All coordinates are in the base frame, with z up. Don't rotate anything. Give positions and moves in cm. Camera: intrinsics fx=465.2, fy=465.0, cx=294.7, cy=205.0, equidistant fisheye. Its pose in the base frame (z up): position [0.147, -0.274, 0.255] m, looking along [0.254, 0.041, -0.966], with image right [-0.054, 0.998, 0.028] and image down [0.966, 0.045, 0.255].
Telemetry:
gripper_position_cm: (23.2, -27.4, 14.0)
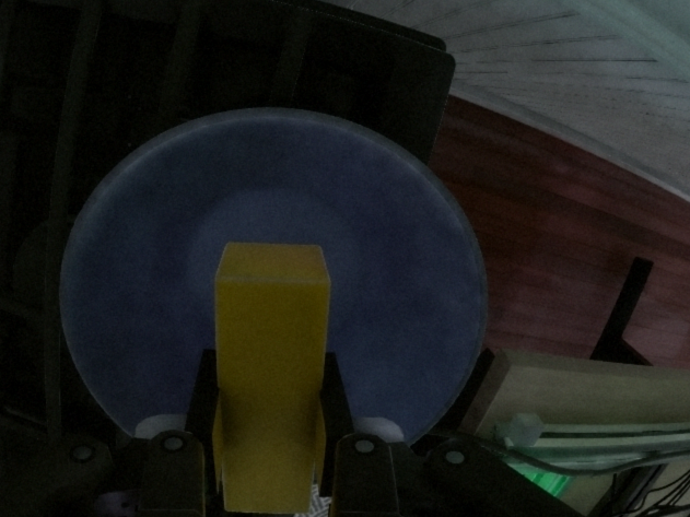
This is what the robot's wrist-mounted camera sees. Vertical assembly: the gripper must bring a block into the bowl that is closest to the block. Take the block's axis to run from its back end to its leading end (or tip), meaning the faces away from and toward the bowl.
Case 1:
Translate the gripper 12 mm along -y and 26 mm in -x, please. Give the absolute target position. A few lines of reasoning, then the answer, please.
Now at (23.2, -27.4, 14.0)
Move by (-2.6, -1.2, 0.0)
x: 23.2 - 2.6 = 20.6
y: -27.4 - 1.2 = -28.6
z: 14.0 + 0.0 = 14.0
Answer: (20.6, -28.6, 14.0)
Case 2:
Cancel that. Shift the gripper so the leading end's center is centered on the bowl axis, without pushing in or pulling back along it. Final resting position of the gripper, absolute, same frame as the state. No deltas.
(24.1, -27.4, 14.0)
